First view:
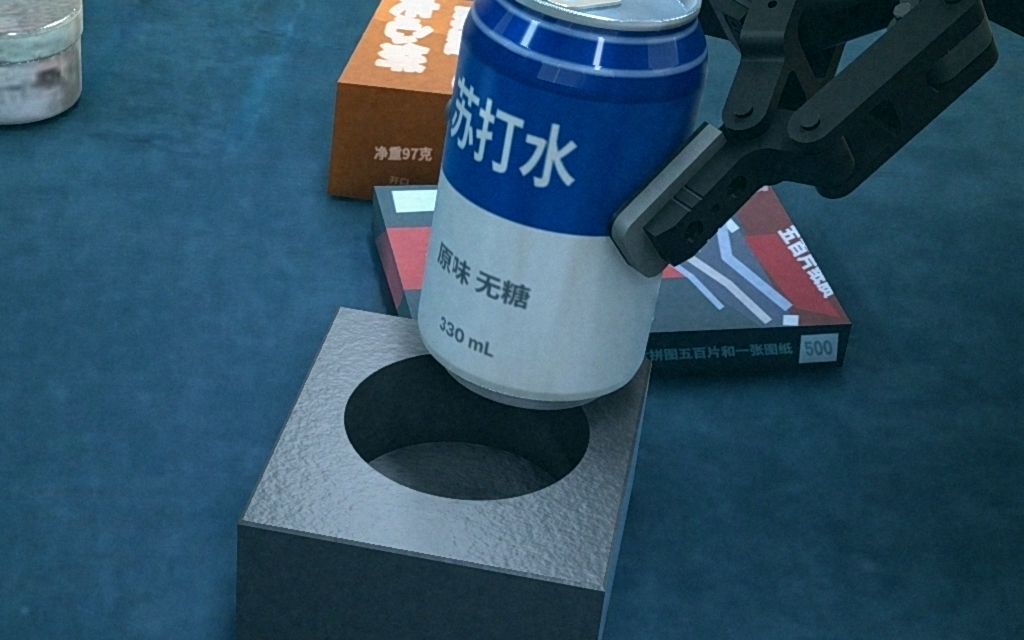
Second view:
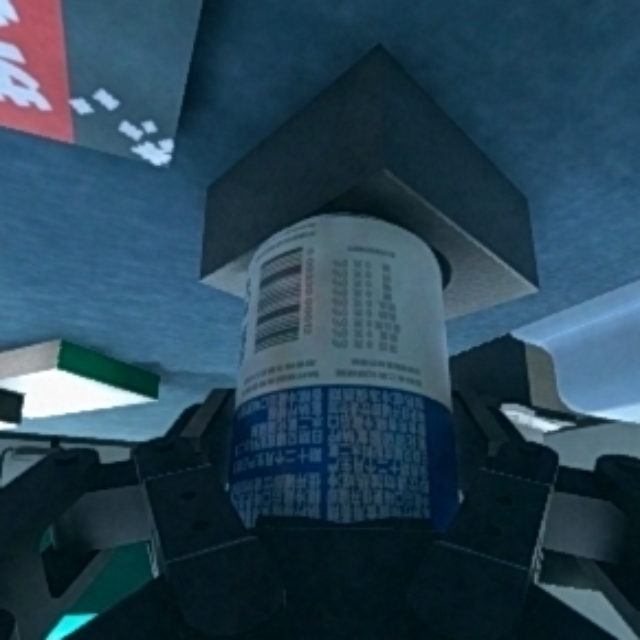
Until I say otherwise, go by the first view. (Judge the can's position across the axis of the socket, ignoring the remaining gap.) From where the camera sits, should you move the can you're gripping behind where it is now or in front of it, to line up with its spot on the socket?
In front
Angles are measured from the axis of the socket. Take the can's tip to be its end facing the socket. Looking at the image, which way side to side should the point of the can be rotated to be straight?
Right
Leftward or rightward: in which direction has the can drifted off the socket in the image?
Rightward
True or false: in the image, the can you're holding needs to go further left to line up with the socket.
True
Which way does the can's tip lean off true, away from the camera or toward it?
Toward
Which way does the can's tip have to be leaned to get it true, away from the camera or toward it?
Away
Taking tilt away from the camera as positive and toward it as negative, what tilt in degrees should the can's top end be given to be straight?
-4°
